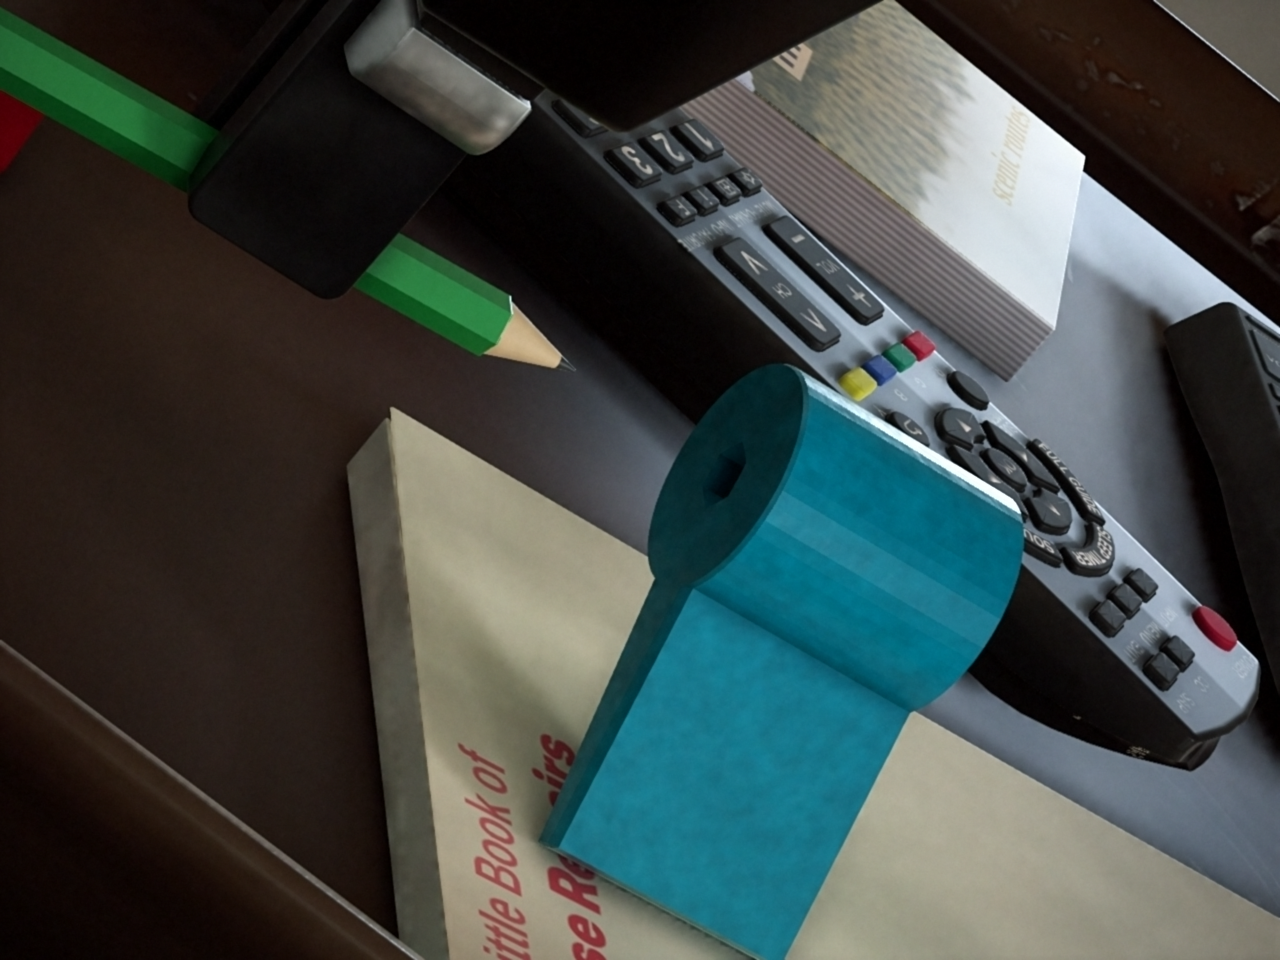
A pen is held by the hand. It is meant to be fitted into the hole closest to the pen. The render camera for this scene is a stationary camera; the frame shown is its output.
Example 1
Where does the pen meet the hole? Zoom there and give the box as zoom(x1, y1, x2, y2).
zoom(320, 70, 870, 620)
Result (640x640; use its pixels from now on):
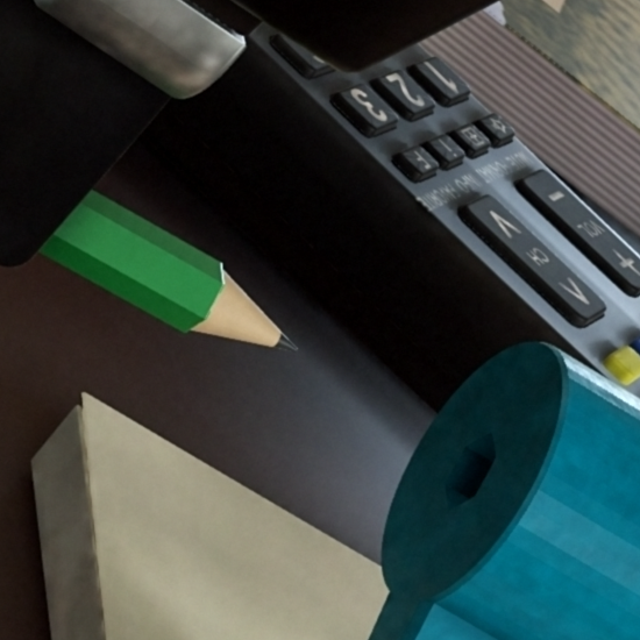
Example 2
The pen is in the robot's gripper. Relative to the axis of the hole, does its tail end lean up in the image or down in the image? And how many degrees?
1° down
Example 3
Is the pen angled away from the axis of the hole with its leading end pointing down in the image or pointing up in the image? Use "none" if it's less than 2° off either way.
none
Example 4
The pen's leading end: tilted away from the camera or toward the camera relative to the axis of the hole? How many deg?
0°
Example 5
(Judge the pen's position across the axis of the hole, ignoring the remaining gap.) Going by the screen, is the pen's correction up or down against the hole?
The correction is down on the screen.
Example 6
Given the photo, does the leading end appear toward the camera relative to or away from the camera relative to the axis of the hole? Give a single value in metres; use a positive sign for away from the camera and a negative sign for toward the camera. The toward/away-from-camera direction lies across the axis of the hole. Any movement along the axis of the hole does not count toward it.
-0.001
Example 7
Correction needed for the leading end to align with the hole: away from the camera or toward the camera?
Away
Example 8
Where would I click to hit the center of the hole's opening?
[470, 470]
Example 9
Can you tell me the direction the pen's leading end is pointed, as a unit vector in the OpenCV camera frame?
[0.80, 0.45, 0.39]
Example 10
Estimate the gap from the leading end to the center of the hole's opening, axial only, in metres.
0.023
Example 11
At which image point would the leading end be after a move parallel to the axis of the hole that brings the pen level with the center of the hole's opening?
[480, 459]
